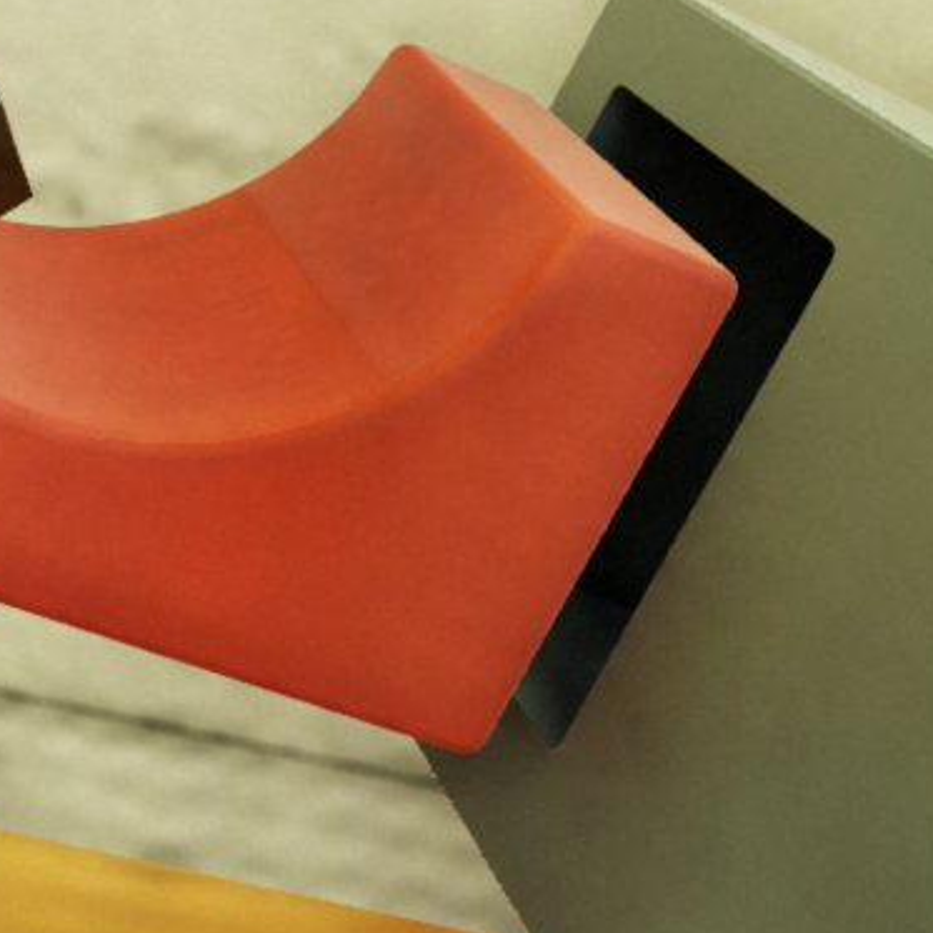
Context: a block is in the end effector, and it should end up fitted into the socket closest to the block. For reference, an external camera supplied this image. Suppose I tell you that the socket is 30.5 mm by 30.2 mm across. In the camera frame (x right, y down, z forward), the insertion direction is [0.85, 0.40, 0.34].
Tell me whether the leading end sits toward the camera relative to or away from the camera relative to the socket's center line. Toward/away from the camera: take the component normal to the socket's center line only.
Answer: away
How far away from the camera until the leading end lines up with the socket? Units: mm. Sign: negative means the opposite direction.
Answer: -1.0
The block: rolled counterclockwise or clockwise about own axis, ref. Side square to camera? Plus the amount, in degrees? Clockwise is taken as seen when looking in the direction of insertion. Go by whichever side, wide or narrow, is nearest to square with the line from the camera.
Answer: clockwise, 15 degrees
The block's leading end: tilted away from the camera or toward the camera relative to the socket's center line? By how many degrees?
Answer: away, 2 degrees
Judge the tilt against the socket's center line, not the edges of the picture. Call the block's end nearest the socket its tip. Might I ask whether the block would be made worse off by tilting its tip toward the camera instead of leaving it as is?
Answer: No
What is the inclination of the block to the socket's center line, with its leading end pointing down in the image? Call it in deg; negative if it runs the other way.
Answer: -1
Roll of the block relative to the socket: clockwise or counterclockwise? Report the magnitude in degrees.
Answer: clockwise, 1 degree
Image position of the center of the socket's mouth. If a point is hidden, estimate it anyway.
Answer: [588, 391]
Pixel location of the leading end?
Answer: [512, 406]
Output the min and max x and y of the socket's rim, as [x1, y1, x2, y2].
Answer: [385, 81, 839, 755]
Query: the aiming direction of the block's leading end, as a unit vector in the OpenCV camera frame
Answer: [0.85, 0.37, 0.37]
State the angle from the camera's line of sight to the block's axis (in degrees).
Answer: 61 degrees
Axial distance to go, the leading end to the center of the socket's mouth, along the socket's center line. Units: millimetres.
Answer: 3.4 mm
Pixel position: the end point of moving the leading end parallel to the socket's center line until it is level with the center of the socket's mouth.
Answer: [563, 428]
